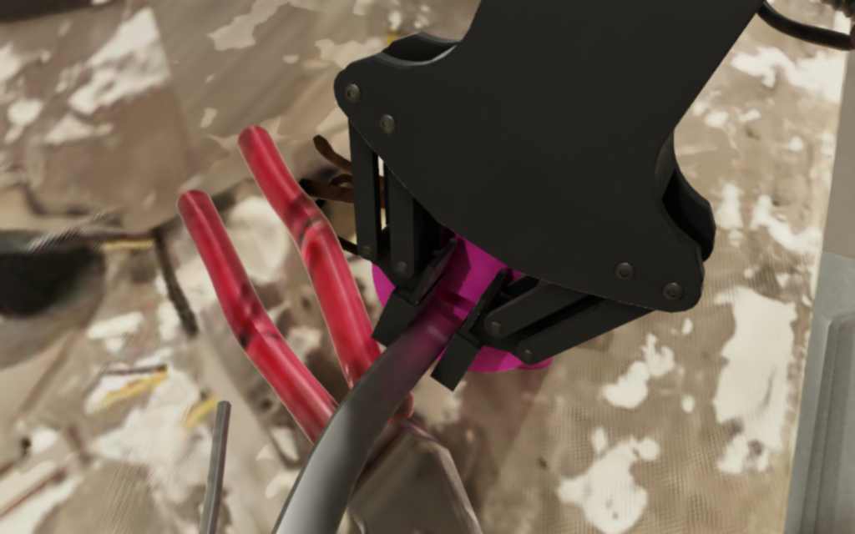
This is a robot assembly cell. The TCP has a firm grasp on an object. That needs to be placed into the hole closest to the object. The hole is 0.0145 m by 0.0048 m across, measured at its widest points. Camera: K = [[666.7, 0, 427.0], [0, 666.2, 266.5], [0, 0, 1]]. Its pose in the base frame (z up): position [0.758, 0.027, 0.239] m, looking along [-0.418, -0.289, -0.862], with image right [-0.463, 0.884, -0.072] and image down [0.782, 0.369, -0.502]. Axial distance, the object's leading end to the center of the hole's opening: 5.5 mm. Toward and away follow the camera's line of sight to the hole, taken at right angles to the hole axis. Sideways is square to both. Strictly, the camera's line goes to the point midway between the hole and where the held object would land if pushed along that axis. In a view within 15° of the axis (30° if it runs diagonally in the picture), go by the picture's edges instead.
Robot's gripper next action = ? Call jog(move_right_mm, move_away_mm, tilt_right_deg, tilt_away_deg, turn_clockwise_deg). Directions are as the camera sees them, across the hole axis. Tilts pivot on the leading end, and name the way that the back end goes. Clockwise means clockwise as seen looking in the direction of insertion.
jog(-0.5, -3.9, -3, 8, -14)
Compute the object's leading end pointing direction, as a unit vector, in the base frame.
[-0.88, -0.09, -0.47]
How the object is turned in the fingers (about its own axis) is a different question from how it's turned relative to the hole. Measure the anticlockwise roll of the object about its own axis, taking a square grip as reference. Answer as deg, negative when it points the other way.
-4
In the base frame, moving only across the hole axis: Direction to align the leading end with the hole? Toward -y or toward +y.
+y
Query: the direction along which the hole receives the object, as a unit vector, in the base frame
[-0.93, 0.00, -0.37]
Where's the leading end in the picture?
(441, 318)
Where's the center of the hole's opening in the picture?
(453, 299)
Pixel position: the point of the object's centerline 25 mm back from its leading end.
(408, 369)
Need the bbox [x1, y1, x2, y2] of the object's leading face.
[423, 305, 459, 331]
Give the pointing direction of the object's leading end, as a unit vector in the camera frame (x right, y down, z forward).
[0.36, -0.48, 0.80]
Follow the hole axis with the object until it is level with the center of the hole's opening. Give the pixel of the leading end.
(449, 307)
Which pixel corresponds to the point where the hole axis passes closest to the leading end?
(445, 309)
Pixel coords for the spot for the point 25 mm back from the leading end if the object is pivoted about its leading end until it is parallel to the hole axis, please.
(399, 374)
